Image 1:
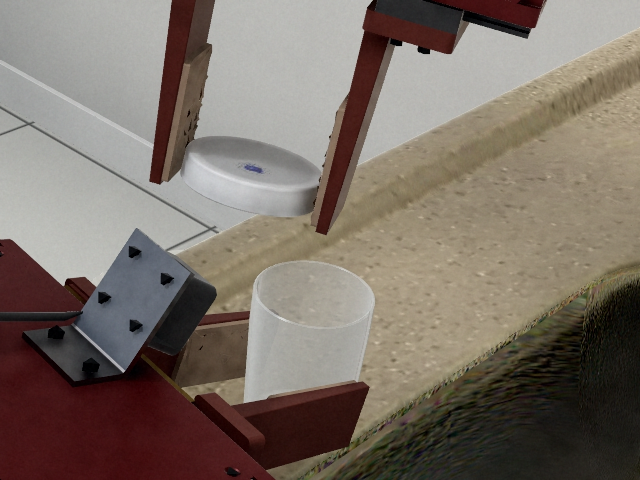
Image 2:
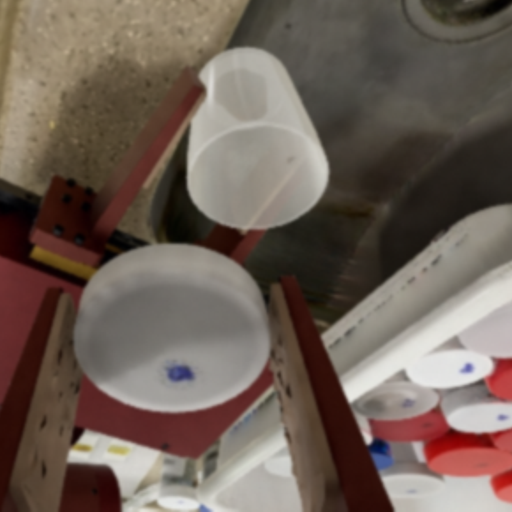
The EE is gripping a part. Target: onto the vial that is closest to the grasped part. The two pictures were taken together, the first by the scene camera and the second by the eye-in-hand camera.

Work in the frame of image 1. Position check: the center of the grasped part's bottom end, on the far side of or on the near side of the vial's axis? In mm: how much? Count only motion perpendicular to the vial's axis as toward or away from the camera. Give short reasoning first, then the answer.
Image 1: leading end at (249, 188), vial at (314, 292)
Image 2: leading end at (171, 317), vial at (256, 181)
Let g be the gap along the axis, d the offset away from image 1's camera, and s the offset to the right in image 1
s ≈ -24.3 mm
In image 1 it looks 28.8 mm out along the axis: 0.83 g + 0.55 d + 0.02 s = 28.8
In image 2 it looks 28.9 mm out along the axis: 0.66 g - 0.75 d - 0.04 s = 28.9
Solving: g = 37.9 mm, d = -3.9 mm
=> 3.9 mm to the near side
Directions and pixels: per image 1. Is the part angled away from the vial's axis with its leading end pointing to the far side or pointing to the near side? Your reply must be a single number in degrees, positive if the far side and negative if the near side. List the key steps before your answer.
If it were straight, the part would be seen about 60° from end-on
It's seen about 71° from end-on
Its tail end leans 71 - 60 = 11° to the far side, so its leading end points to the near side
=> -11
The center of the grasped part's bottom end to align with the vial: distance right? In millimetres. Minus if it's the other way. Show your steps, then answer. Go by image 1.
Leading end at (249, 188), vial at (314, 292)
Gap along the axis ≈ 37.7 mm
Pushed straight on, it lands at (238, 289)
Its miss has a component of 76.0 px left
Scale that way ≈ 3.12 px/mm
Offset = 76.0 / 3.12 = 24.4 mm
=> 24.4
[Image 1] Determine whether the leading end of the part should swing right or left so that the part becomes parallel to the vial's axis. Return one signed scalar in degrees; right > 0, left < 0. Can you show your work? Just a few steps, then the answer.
Leading end at (249, 188)
10 mm back along its center line: (256, 158)
If it were straight, that would be at (252, 159)
The difference has a component of 3.8 px right
At about 3.29 px/mm, that's 3.8 / 3.29 = 1.2 mm
Its tail end leans asin(1.2 / 10) = 7° that way, so its leading end points left
=> 7
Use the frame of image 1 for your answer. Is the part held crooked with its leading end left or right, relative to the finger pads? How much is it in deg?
0°
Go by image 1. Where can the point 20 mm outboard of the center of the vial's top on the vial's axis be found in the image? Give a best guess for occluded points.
(321, 240)
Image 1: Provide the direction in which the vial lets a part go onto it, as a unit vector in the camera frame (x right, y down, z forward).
[-0.12, 0.84, 0.53]
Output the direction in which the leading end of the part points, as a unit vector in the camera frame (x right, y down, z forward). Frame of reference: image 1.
[-0.24, 0.91, 0.35]
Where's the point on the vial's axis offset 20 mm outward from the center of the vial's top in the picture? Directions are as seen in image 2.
(264, 234)
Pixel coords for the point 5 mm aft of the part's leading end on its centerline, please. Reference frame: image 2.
(171, 334)
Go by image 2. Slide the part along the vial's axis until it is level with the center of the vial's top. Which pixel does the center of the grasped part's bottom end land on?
(178, 206)
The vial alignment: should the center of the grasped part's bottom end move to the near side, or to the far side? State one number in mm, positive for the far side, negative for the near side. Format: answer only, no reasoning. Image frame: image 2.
-8.6
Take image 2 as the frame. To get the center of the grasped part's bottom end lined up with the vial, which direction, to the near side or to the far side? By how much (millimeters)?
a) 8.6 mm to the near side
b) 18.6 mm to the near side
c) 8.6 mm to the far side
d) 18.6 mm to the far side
a
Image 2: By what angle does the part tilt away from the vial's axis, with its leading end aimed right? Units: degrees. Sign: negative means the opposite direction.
-4
